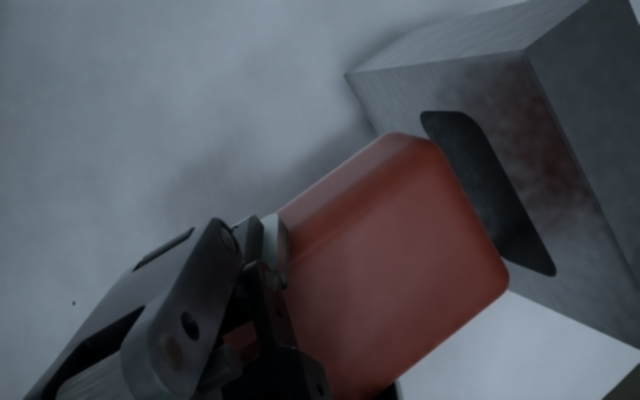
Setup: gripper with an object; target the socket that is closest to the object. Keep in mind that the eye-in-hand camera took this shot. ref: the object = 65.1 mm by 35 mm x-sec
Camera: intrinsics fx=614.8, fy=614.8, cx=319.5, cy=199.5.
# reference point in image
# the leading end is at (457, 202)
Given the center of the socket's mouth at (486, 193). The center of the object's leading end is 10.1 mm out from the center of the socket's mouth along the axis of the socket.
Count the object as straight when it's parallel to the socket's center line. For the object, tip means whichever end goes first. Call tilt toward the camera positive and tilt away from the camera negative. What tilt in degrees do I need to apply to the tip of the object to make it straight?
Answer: -3°
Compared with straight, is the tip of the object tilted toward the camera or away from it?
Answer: The tip is tilted 3° toward the camera.
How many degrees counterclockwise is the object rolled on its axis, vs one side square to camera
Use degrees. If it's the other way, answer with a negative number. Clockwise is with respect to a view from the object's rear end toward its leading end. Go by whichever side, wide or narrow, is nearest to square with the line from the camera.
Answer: -29
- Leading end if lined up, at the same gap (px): (464, 210)
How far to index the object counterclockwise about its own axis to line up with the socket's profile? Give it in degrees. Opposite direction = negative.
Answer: 3
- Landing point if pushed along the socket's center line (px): (479, 185)
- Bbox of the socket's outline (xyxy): [413, 110, 564, 282]
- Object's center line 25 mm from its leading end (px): (401, 245)
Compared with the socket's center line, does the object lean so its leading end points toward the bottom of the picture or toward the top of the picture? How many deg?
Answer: 1 degree down
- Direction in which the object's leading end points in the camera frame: [0.80, -0.59, 0.13]
